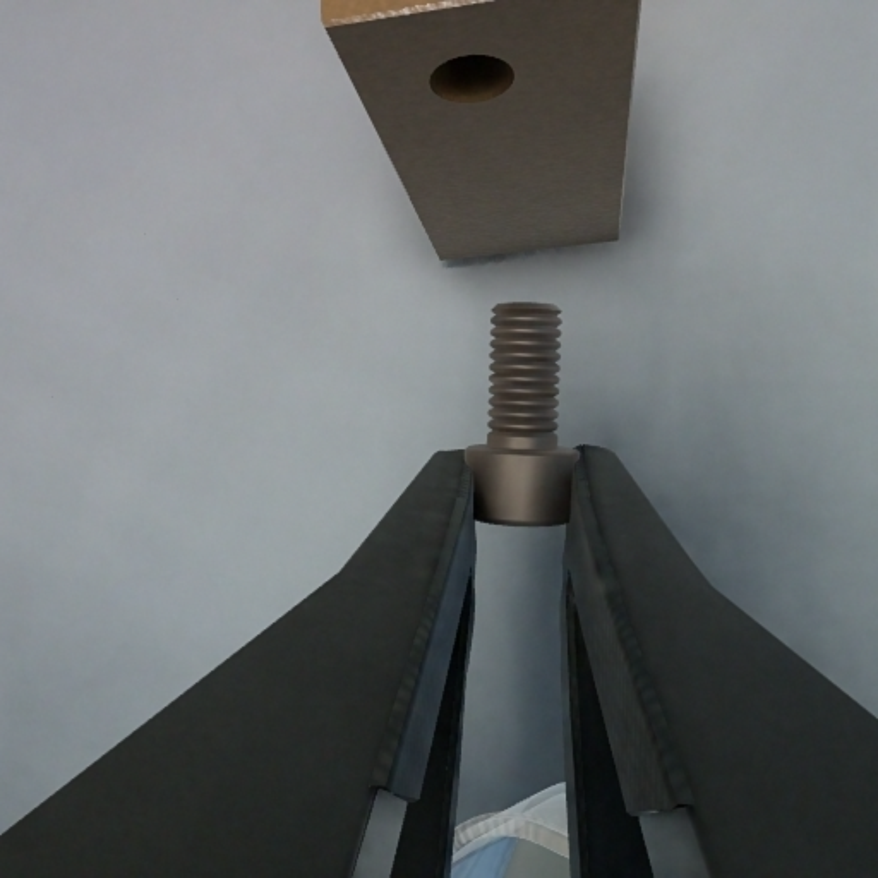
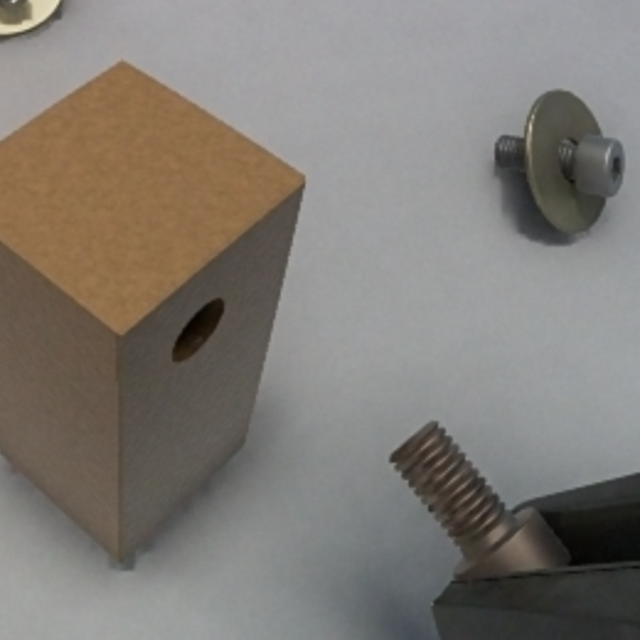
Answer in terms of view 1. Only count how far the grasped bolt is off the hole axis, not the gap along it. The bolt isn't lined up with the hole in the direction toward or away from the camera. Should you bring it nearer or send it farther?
Farther
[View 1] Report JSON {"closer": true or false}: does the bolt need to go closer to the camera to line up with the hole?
{"closer": false}
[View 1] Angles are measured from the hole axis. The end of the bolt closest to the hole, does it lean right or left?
It leans right.
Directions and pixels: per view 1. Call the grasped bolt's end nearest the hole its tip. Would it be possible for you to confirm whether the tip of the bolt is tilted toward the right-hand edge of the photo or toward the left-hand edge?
It is tilted toward the right-hand edge.
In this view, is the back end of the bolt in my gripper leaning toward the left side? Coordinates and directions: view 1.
Yes
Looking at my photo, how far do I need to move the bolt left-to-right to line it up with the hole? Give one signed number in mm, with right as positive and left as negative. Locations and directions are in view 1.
-4.6 mm
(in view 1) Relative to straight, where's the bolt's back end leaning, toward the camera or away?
It's leaning away from the camera.
